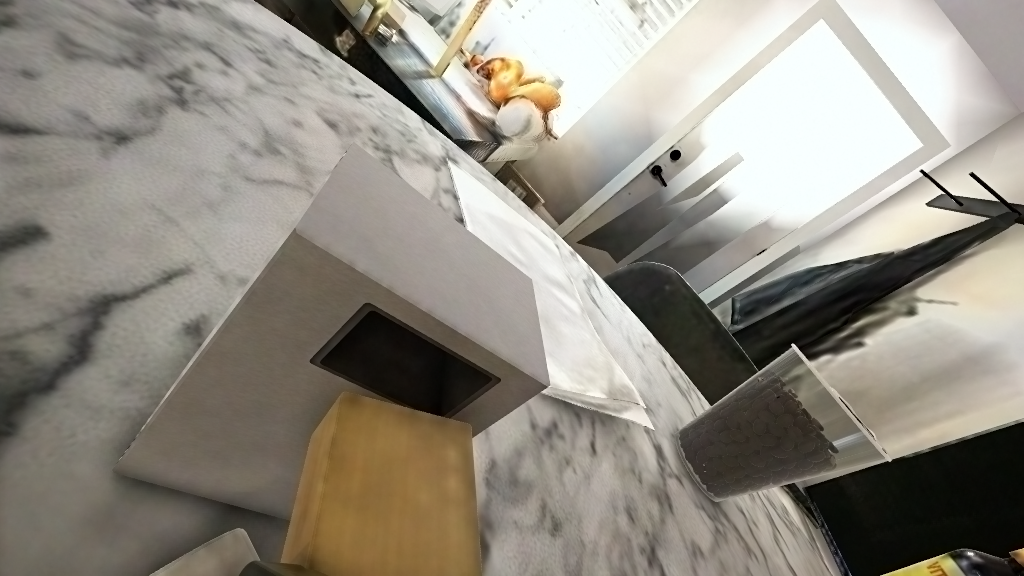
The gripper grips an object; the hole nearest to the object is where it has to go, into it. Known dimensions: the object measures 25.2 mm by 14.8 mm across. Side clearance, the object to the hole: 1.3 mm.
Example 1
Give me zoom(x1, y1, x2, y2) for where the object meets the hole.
zoom(240, 226, 590, 576)
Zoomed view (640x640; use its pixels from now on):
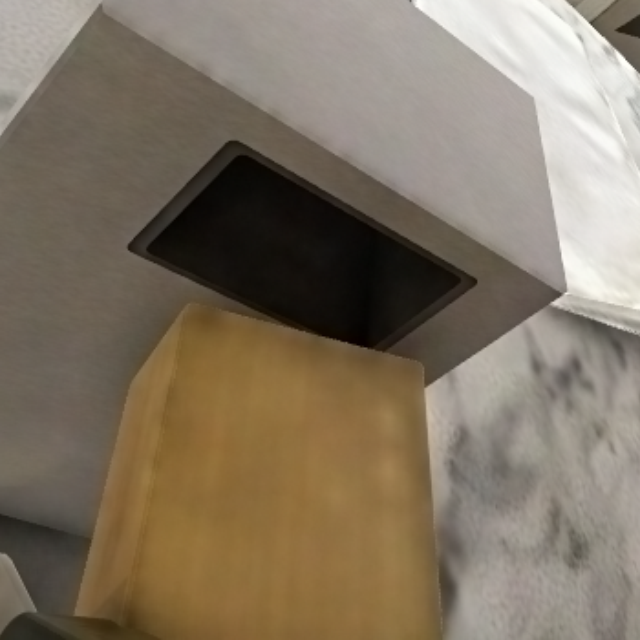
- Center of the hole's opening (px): (309, 265)
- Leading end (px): (282, 370)
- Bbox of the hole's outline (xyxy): [143, 151, 464, 354]
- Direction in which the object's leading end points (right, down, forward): [-0.14, -0.64, 0.75]
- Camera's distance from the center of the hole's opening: 8.3 cm
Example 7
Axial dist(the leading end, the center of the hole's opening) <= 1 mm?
No
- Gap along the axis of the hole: 0.73 cm
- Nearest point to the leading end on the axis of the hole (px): (300, 324)
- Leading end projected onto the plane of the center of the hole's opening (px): (292, 311)
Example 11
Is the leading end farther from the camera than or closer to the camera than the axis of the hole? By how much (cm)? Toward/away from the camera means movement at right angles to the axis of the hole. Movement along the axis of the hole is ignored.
0.78 cm farther
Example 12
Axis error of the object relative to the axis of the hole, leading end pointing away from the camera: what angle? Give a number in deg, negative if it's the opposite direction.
-1
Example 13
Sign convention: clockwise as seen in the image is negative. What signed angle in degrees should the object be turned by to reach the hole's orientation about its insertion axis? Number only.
-9
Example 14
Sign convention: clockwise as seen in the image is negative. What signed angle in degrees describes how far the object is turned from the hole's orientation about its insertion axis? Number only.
9
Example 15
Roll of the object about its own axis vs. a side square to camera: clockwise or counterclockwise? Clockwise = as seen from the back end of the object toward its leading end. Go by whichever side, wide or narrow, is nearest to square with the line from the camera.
Clockwise
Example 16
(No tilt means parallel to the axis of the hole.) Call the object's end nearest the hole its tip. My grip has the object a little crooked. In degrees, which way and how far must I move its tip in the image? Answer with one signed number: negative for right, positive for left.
-5°
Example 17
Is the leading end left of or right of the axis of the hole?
Left
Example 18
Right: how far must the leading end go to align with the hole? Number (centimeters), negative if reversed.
+0.10
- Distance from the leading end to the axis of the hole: 0.79 cm
